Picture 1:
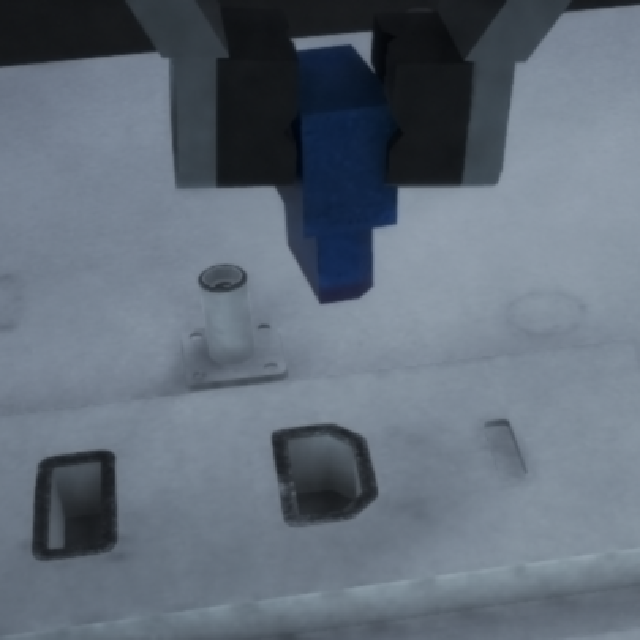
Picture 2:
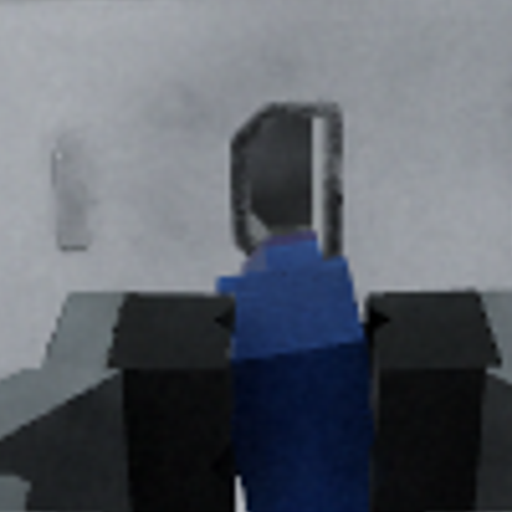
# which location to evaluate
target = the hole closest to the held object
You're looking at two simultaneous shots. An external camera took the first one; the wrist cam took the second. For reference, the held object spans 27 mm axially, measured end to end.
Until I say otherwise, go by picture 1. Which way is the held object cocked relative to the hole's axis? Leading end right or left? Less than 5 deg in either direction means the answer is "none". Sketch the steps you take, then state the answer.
Leading end at [331, 269]
20 mm back along its center line: [325, 133]
If it were straight, that would be at [321, 136]
The difference has a component of 4.2 px right
At about 7.79 px/mm, that's 4.2 / 7.79 = 0.5 mm
Its rear end leans asin(0.5 / 20) = 1° that way, so its leading end points left
Answer: none
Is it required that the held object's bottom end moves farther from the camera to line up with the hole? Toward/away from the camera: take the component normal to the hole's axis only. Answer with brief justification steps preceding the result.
Picture 1: leading end at [331, 269], hole at [324, 471]
Picture 2: leading end at [289, 313], hole at [287, 189]
Let g be the gap along the axis, d the offset away from picture 1's camera, and s the offset to the right in picture 1
s ≈ 3.4 mm
In picture 1 it looks 27.5 mm out along the axis: 0.77 g + 0.63 d - 0.01 s = 27.5
In picture 2 it looks 12.2 mm out along the axis: 0.34 g + 0.87 d - 0.36 s = 12.2
Solving: g = 34.0 mm, d = 2.1 mm
Answer: No
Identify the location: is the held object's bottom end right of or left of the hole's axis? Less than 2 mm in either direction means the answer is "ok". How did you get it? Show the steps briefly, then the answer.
Leading end at [331, 269], hole at [324, 471]
Gap along the axis ≈ 33.6 mm
Pushed straight in, it lands at [346, 459]
Its miss has a component of 22.5 px right
Scale that way ≈ 6.63 px/mm
Offset = 22.5 / 6.63 = 3.4 mm
Answer: Right
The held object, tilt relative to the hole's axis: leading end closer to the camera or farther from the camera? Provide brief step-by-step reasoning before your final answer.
Leading end at [331, 269]
20 mm back along its center line: [325, 133]
If it were straight, that would be at [321, 136]
The difference has a component of 2.6 px farther from the camera
At about 3.49 px/mm, that's 2.6 / 3.49 = 0.7 mm
Its rear end leans asin(0.7 / 20) = 2° that way, so its leading end points closer to the camera
Answer: Closer
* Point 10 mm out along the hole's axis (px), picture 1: [320, 418]
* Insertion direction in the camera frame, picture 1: [0.03, 0.78, 0.63]
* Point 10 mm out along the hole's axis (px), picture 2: [296, 215]
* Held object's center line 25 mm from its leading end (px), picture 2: [314, 440]
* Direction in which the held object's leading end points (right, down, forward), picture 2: [-0.06, -0.29, 0.96]
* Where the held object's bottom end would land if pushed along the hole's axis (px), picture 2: [259, 206]
